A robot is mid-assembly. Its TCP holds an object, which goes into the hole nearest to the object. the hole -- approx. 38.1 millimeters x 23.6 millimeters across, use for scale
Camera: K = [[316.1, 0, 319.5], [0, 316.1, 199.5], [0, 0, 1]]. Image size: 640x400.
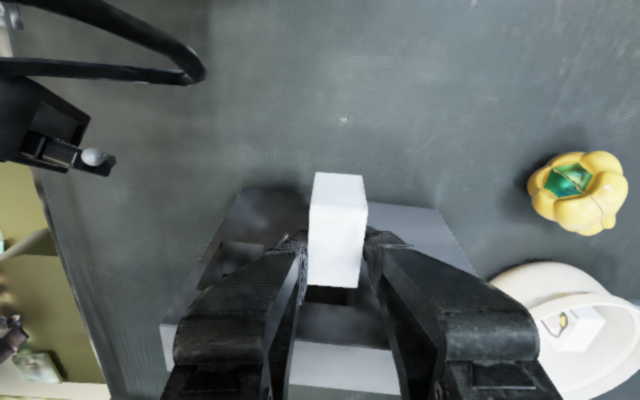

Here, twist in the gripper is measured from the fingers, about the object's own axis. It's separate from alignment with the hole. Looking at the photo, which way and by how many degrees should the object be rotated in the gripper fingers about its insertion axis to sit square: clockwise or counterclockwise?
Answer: counterclockwise, 2.8°
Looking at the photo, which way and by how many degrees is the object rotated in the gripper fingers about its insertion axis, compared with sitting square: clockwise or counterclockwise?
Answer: clockwise, 2.8°
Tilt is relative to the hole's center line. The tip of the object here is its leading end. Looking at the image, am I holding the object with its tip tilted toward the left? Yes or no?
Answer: No
